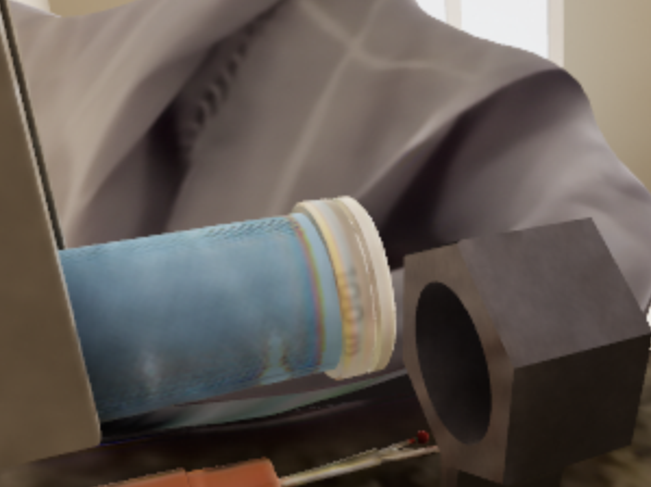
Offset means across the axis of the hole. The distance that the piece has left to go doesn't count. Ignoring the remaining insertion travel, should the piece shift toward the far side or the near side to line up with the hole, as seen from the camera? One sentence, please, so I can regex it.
It should shift toward the far side.
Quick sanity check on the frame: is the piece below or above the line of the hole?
Above
